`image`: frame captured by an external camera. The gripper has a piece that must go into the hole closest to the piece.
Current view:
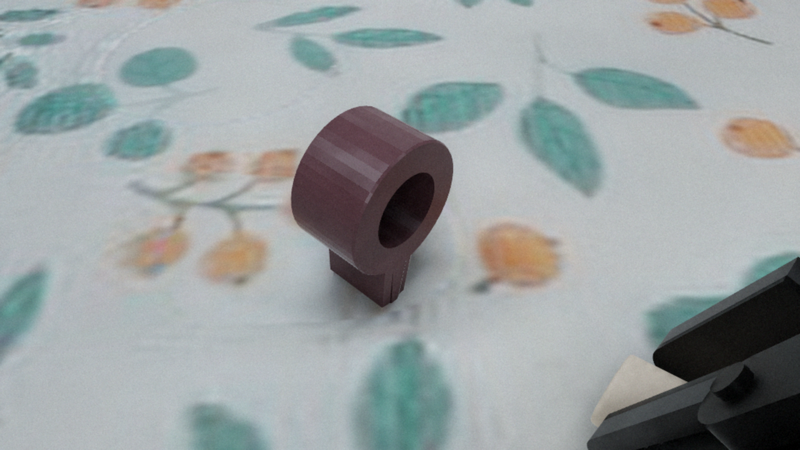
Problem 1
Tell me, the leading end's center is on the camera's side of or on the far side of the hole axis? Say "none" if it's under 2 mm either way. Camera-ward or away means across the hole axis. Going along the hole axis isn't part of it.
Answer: Far side
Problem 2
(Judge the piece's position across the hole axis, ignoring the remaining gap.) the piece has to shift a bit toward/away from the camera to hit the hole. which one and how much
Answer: toward, 10.9 mm
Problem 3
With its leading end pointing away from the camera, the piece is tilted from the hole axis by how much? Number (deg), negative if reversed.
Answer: 2
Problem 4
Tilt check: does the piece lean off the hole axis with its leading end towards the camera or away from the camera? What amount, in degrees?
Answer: Away, 2°
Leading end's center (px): [610, 387]
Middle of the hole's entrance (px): [407, 211]
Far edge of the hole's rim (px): [422, 222]
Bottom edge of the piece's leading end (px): [589, 421]
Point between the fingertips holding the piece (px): [690, 421]
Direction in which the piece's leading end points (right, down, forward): [-0.75, -0.45, 0.49]
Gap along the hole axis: 54.6 mm
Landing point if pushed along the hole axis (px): [405, 251]
